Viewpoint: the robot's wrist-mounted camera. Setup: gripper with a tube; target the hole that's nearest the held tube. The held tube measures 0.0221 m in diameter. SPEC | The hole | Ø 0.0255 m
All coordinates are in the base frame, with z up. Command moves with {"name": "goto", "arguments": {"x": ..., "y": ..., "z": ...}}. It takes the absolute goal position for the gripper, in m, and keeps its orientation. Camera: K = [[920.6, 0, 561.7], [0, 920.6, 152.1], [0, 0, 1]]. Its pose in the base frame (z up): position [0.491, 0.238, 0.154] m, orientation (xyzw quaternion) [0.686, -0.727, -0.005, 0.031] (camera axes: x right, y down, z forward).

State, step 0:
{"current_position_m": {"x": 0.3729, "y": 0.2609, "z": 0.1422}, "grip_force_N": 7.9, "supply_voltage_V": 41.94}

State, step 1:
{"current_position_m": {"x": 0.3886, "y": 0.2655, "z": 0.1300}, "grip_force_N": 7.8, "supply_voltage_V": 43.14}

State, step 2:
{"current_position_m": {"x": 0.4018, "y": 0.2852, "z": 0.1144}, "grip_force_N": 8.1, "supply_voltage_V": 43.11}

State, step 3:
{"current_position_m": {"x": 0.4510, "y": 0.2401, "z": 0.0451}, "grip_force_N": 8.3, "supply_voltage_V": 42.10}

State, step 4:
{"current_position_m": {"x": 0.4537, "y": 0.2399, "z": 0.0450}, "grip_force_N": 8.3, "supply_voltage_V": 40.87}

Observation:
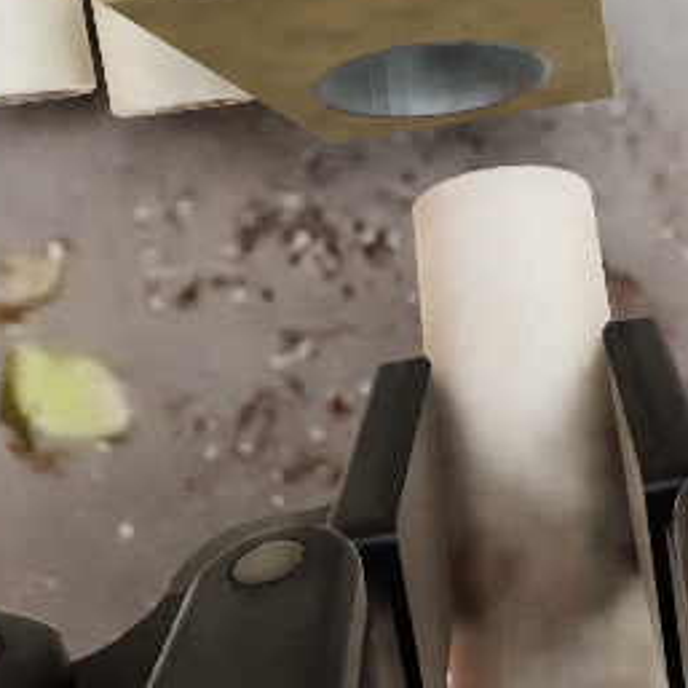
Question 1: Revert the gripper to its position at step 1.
{"name": "goto", "arguments": {"x": 0.3886, "y": 0.2655, "z": 0.1300}}

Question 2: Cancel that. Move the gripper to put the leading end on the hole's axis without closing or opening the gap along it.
{"name": "goto", "arguments": {"x": 0.4563, "y": 0.2456, "z": 0.0560}}
